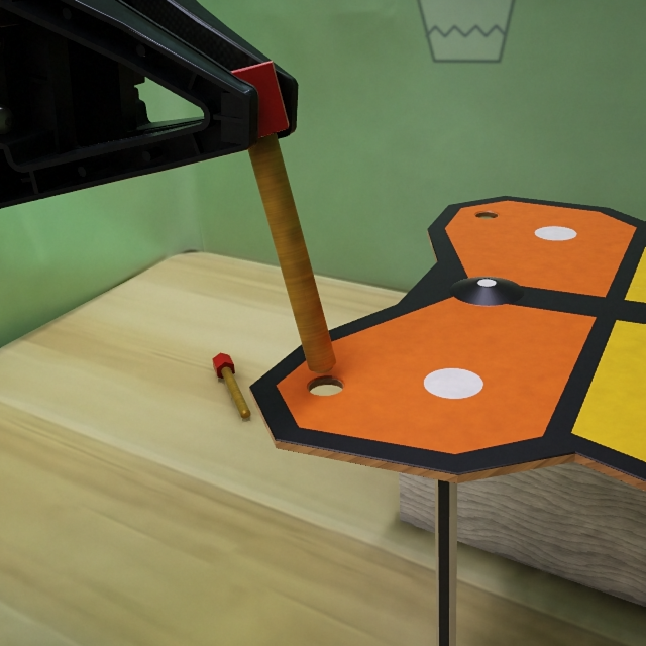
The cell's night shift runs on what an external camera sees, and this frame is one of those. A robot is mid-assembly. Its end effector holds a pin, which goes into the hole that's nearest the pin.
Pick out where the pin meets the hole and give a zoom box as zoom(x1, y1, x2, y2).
zoom(230, 270, 420, 460)
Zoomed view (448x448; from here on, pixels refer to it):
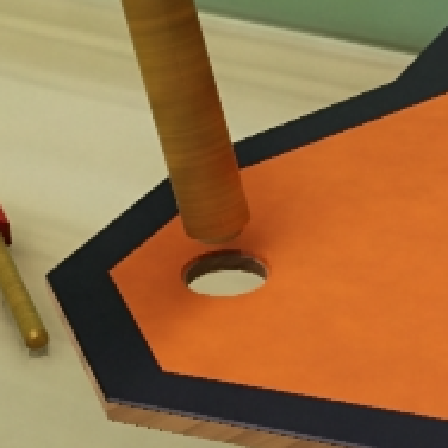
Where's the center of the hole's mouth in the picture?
(226, 272)
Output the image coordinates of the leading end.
(221, 235)
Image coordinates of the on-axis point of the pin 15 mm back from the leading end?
(189, 119)
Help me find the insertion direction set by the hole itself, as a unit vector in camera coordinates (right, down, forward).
[0.06, 0.90, 0.44]
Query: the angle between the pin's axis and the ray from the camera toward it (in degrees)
67
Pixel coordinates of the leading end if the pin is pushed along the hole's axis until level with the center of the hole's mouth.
(223, 262)
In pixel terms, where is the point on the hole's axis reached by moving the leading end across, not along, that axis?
(224, 244)
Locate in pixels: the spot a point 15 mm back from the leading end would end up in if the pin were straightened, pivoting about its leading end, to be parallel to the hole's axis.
(212, 121)
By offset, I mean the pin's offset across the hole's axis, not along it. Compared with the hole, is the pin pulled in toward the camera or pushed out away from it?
Pushed out
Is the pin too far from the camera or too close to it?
Too far from the camera, by 2.3 mm.
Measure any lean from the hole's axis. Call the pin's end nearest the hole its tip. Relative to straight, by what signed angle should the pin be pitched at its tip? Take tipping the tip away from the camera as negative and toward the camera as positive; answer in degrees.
-6°
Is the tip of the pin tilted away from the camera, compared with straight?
No
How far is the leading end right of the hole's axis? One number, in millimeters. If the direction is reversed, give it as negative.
-0.3
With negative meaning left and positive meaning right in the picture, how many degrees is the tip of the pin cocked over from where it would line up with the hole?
10°
